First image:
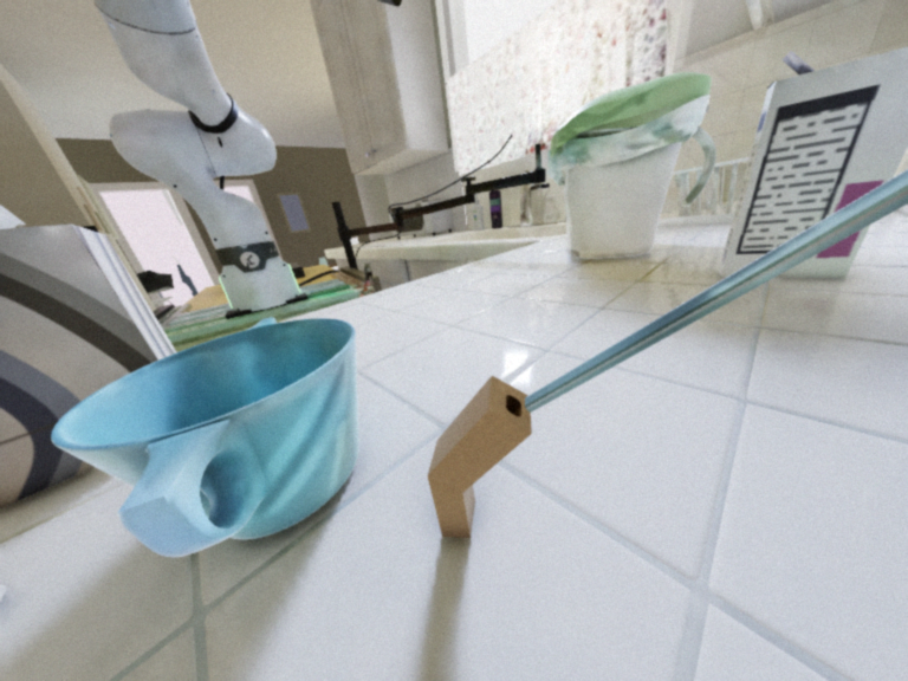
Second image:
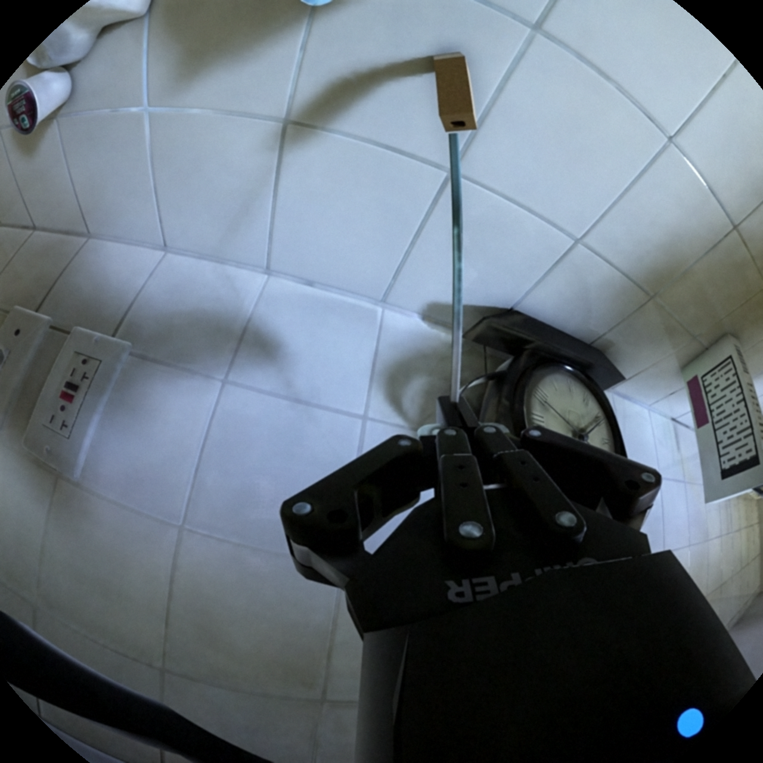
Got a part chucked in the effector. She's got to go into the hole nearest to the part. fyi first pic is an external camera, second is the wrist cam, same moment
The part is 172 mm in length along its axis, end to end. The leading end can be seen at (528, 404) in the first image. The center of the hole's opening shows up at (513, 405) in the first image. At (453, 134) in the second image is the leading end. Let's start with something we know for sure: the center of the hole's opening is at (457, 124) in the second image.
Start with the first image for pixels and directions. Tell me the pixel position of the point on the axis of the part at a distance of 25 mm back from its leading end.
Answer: (616, 354)

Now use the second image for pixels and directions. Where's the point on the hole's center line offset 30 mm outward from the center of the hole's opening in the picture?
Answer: (462, 181)

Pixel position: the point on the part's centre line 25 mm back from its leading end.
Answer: (456, 185)

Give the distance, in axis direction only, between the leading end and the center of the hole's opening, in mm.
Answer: 4

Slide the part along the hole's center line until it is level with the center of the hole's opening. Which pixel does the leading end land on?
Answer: (452, 126)

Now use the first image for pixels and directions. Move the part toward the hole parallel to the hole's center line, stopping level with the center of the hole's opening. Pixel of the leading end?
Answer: (518, 414)

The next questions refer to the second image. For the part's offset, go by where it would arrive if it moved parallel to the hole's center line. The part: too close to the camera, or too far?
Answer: Too far

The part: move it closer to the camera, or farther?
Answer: Closer

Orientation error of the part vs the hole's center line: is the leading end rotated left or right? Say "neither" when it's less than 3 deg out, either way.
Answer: neither

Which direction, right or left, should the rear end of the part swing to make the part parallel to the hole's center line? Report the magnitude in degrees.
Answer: 1.0 deg right

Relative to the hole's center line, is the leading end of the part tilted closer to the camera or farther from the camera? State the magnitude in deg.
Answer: 12.2 deg closer

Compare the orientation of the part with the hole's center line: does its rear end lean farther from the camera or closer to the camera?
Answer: farther

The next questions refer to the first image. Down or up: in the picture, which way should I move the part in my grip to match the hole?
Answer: up

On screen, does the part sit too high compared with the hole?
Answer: No

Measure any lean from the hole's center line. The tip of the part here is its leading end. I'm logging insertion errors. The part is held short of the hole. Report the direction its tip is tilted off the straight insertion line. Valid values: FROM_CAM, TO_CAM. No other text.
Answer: TO_CAM

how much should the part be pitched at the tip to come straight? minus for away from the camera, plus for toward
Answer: -3.8°
